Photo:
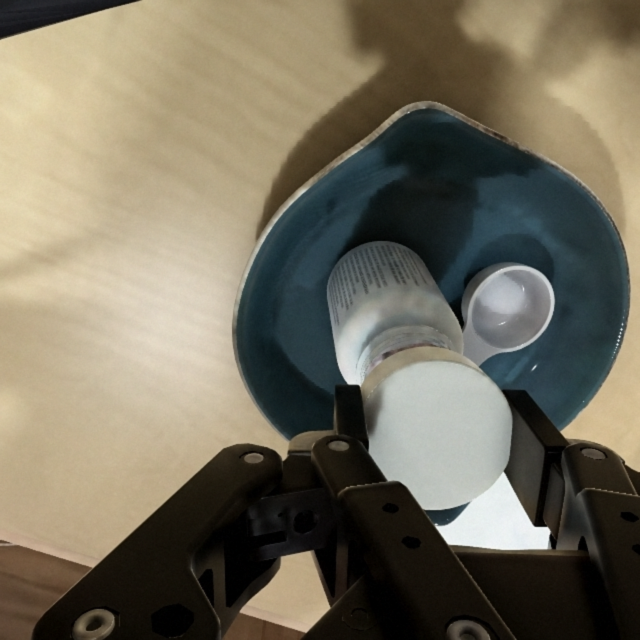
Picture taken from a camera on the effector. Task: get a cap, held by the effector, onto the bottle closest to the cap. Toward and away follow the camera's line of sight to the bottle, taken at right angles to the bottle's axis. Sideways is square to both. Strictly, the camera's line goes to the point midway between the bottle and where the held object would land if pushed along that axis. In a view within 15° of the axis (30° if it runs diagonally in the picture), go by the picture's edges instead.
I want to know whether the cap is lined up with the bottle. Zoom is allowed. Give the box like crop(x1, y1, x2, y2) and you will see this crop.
crop(220, 200, 510, 490)
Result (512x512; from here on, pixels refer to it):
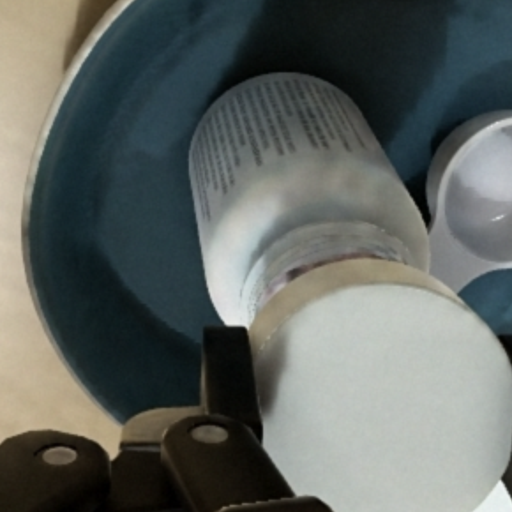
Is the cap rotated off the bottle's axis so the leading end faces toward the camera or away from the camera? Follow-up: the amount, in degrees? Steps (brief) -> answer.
If it were straight, the cap would be seen about 40° from end-on
It's seen about 21° from end-on
Its tail end leans 40 - 21 = 19° toward the camera, so its leading end points away from the camera
Final answer: Away, 19°
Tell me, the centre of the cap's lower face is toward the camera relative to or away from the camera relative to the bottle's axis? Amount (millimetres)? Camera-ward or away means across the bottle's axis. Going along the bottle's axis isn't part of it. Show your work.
Leading end at (362, 383), bottle at (343, 331)
Gap along the axis ≈ 28.0 mm
Pushed straight on, it lands at (330, 296)
Its miss has a component of 37.8 px toward the camera
Scale that way ≈ 4.13 px/mm
Offset = 37.8 / 4.13 = 9.2 mm
Final answer: Toward, 9.2 mm
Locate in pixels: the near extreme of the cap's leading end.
(318, 266)
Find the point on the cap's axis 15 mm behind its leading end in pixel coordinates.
(378, 414)
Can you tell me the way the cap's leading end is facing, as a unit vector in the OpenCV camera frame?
[0.02, -0.15, 0.99]
